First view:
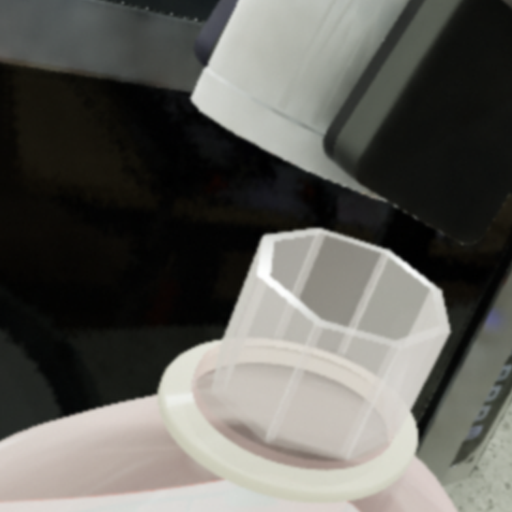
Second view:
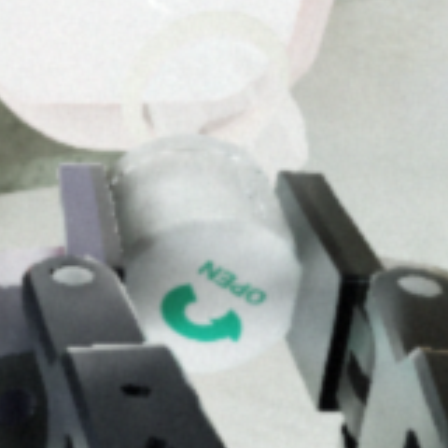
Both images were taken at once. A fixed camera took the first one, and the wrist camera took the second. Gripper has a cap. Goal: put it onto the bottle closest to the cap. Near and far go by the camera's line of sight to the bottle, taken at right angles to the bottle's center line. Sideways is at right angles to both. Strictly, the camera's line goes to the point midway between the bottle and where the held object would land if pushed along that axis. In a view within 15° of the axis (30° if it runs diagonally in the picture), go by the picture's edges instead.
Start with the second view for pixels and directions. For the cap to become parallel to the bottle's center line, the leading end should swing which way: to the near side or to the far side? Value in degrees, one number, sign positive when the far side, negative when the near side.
-11

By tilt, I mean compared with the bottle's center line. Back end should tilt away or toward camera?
away

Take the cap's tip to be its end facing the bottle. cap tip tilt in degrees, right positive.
3

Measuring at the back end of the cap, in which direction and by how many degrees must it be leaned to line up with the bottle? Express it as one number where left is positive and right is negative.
-3°

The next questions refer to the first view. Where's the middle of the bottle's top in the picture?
[357, 283]

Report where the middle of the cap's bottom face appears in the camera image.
[318, 160]

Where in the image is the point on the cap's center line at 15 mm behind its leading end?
[369, 50]

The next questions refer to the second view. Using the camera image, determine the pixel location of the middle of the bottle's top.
[240, 159]

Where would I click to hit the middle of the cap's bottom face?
[179, 214]

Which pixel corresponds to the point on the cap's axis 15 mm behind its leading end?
[191, 268]

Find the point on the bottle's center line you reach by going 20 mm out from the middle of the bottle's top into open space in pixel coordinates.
[275, 239]

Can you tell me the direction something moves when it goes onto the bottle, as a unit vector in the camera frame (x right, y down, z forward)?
[-0.14, -0.65, 0.74]

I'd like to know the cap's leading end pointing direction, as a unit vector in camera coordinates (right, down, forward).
[-0.01, -0.53, 0.85]

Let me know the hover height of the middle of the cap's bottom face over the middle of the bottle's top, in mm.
9.6 mm

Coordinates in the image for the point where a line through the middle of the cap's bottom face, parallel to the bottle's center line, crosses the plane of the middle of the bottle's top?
[166, 177]

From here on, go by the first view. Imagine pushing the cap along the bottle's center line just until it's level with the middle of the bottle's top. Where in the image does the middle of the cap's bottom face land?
[291, 225]
